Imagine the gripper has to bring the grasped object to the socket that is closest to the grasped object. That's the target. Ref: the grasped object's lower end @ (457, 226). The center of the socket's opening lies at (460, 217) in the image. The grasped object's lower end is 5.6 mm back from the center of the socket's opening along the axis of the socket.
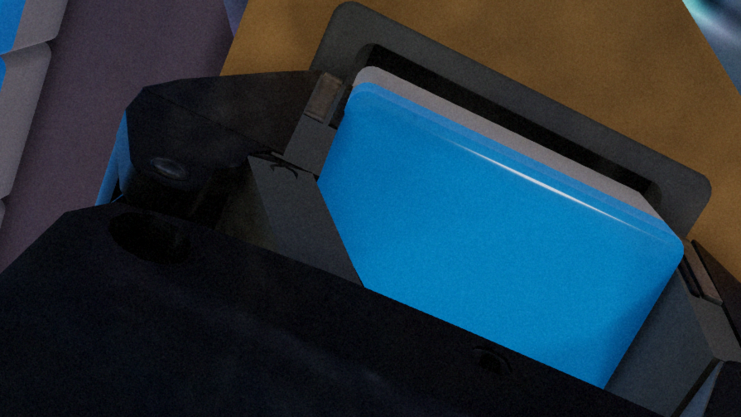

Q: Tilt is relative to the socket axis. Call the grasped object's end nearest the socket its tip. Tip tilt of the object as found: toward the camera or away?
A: As found, the tip is tilted 5° away from the camera.
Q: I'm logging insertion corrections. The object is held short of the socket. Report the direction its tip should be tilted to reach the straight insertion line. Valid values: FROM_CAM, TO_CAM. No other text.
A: TO_CAM
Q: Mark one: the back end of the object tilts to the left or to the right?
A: right
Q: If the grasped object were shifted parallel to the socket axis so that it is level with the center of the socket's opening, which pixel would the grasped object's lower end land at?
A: (461, 215)
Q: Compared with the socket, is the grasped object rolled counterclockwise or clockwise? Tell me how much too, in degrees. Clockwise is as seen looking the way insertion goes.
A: 0°
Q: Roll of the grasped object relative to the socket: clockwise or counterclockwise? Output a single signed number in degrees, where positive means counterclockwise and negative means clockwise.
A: 0
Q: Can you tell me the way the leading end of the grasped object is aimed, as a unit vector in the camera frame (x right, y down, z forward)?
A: [0.04, -0.30, 0.95]
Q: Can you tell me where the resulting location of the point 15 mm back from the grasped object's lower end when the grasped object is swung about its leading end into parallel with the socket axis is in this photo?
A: (444, 258)
